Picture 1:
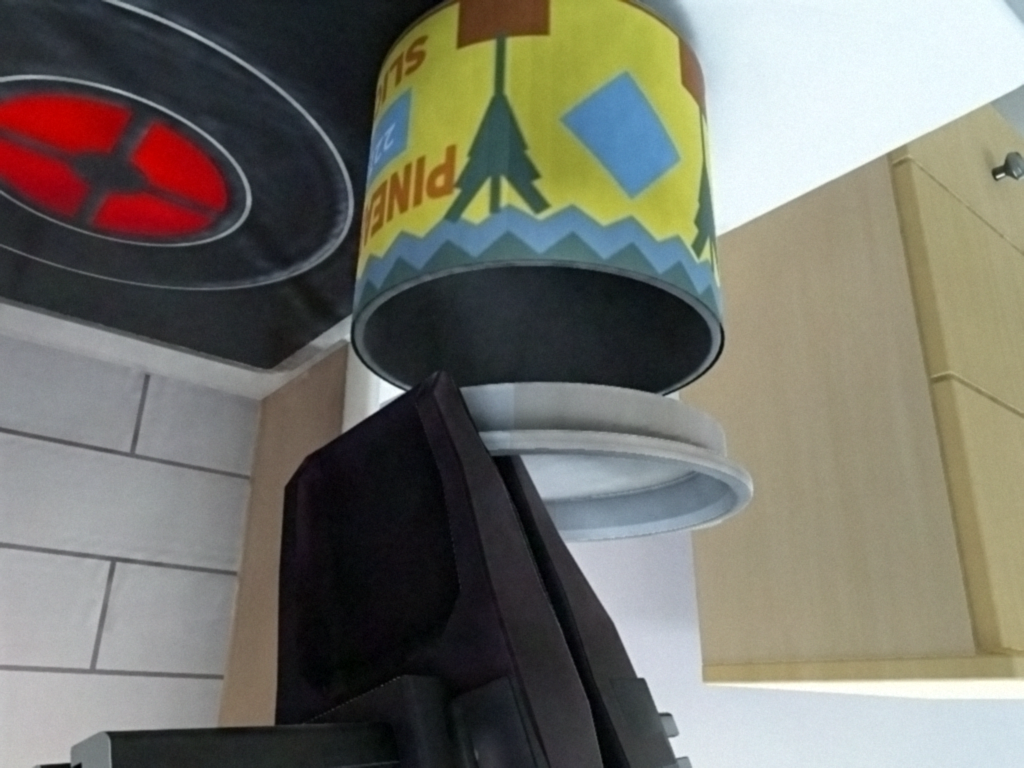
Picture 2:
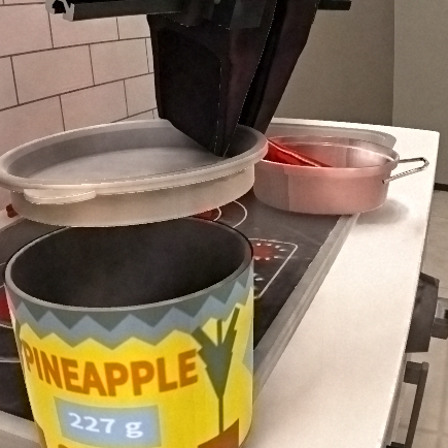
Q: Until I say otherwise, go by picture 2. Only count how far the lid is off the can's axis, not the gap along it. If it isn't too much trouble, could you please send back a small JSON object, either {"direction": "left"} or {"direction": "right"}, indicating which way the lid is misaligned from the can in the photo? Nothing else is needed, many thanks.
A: {"direction": "right"}
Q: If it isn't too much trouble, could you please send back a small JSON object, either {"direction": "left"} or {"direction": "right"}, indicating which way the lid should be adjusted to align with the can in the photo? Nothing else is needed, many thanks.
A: {"direction": "left"}
